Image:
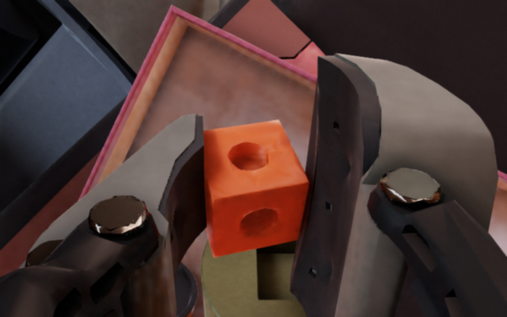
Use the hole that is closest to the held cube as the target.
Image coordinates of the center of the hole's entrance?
[295, 264]

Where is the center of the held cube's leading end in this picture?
[245, 215]

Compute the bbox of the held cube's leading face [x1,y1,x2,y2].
[195, 178, 298, 258]

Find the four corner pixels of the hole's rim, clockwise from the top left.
[255, 232], [329, 232], [340, 299], [257, 300]

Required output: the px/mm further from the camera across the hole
2.8

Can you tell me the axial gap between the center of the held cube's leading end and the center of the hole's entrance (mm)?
35.7 mm

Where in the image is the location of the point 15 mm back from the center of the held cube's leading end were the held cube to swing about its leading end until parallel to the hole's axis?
[246, 171]

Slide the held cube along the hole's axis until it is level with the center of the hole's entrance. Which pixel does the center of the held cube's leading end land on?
[242, 293]

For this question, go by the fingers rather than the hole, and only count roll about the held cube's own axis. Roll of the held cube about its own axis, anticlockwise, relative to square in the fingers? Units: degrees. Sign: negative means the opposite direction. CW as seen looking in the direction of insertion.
+15

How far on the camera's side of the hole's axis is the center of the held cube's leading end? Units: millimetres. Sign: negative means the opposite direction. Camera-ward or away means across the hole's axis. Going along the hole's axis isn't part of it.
+11.7

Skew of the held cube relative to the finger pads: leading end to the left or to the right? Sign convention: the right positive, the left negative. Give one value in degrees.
-2

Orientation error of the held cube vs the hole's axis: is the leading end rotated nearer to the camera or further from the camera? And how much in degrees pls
nearer, 1 deg

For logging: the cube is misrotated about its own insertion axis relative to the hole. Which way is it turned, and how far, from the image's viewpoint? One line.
counterclockwise 15 degrees

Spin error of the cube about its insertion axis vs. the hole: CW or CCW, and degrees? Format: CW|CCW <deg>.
CCW 15

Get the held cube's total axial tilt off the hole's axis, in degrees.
1 deg
